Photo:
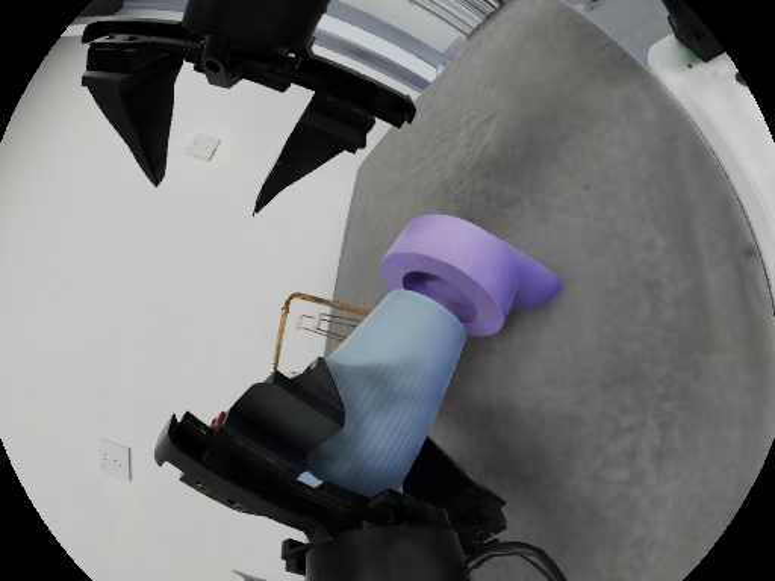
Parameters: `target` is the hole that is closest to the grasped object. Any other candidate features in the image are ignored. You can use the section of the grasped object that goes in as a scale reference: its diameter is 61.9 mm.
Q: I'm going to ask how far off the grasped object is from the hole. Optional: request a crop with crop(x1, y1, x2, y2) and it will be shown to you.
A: crop(210, 170, 610, 570)
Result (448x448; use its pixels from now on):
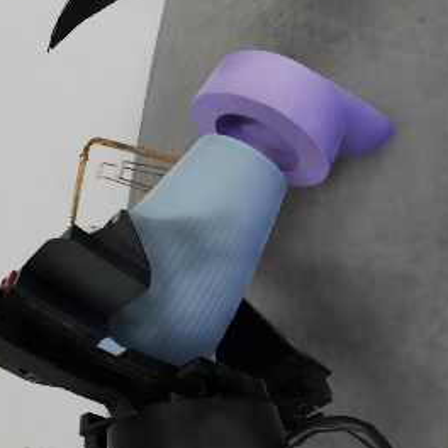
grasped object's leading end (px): [242, 166]
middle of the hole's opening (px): [256, 145]
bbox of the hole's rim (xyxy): [215, 113, 299, 172]
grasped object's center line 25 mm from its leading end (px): [220, 201]
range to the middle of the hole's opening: 21.3 cm
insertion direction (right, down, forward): [0.52, -0.78, 0.36]
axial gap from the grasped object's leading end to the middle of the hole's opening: 25 mm
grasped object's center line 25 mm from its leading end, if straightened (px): [220, 202]
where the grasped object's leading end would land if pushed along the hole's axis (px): [261, 132]

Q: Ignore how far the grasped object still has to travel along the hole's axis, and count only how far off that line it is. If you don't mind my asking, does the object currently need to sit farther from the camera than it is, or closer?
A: farther

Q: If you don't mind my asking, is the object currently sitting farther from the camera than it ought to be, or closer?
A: closer

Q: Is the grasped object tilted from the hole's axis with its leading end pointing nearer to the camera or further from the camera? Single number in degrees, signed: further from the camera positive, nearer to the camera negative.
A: 2
